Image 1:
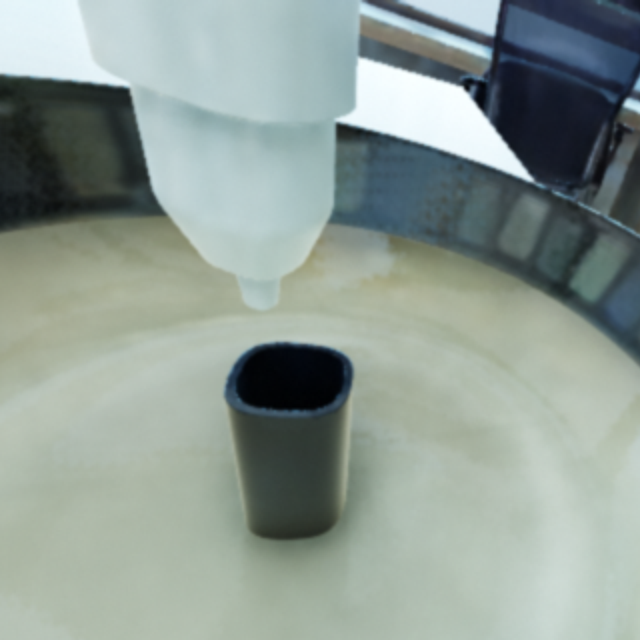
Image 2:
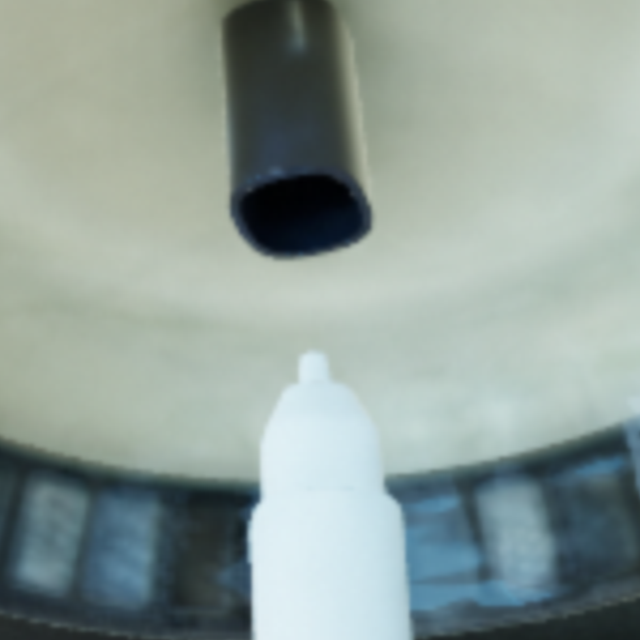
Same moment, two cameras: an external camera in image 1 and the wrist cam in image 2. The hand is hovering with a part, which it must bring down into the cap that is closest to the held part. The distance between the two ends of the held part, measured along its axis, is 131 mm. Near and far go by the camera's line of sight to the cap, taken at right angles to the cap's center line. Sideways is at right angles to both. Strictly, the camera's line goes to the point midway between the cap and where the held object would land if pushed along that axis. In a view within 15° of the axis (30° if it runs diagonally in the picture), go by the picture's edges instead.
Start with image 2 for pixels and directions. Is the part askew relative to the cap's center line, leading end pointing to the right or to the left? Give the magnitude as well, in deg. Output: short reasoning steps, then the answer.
Leading end at (313, 355)
30 mm back along its center line: (327, 560)
If it were straight, that would be at (328, 559)
The difference has a component of 1.2 px to the left
At about 8.39 px/mm, that's 1.2 / 8.39 = 0.1 mm
Its back end leans asin(0.1 / 30) = 0° that way
Final answer: 0°
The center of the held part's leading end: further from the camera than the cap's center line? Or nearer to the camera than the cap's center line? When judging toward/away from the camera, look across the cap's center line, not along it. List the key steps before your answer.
Image 2: leading end at (313, 355), cap at (301, 214)
Image 1: leading end at (262, 306), cap at (293, 377)
Let g be the gap along the axis, d the offset away from image 2's camera, and s the offset to the right in image 2
s ≈ -0.1 mm
In image 2 it looks 18.3 mm out along the axis: 0.76 g + 0.65 d = 18.3
In image 1 it looks 9.1 mm out along the axis: 0.73 g - 0.61 d - 0.31 s = 9.1
Solving: g = 18.2 mm, d = 6.9 mm
Final answer: further
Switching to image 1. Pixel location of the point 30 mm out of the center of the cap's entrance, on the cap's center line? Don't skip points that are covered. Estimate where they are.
(287, 199)
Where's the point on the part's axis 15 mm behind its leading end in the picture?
(251, 191)
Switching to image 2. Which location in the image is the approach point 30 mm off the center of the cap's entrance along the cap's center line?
(317, 400)
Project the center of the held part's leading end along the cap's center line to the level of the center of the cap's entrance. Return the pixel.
(303, 247)
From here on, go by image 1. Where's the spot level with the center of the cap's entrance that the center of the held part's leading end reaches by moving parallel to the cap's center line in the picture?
(269, 406)
